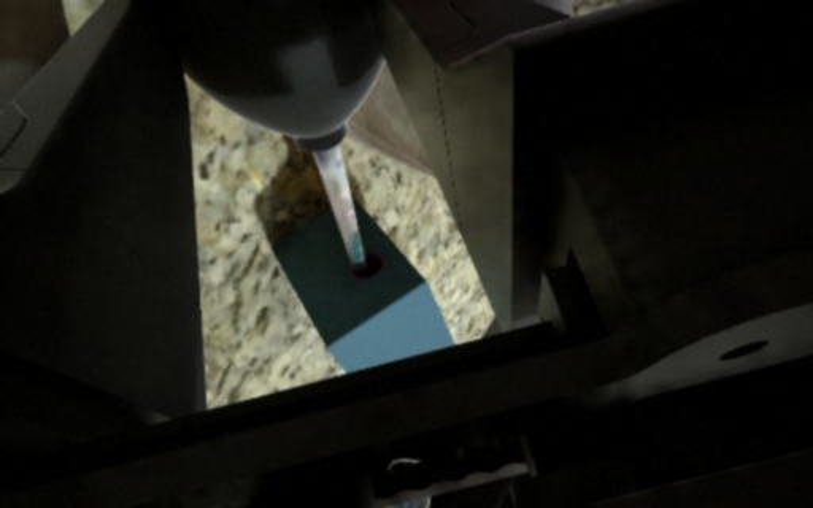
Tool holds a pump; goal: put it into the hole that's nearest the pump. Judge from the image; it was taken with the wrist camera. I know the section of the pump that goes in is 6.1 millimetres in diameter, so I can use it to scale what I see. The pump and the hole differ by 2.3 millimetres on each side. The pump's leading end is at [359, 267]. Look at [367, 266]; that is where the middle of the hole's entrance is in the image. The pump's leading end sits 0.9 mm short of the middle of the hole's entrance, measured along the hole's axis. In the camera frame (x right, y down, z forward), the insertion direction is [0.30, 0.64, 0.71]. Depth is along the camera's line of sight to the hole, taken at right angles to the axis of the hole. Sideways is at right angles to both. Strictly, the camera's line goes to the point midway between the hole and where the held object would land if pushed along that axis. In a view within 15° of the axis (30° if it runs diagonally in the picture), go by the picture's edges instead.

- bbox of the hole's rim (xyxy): [352, 254, 382, 278]
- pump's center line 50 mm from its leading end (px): [324, 151]
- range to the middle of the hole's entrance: 18.5 cm
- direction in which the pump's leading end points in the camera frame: [0.12, 0.64, 0.75]
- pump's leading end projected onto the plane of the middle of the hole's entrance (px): [360, 268]
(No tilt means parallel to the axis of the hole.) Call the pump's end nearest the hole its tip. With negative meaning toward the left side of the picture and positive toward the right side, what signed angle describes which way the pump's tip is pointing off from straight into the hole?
-9°
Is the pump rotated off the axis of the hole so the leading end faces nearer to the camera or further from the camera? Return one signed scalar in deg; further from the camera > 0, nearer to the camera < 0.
5
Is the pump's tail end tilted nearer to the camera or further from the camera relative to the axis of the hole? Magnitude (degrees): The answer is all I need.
nearer, 5°
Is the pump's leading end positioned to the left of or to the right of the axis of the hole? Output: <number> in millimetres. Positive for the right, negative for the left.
-2
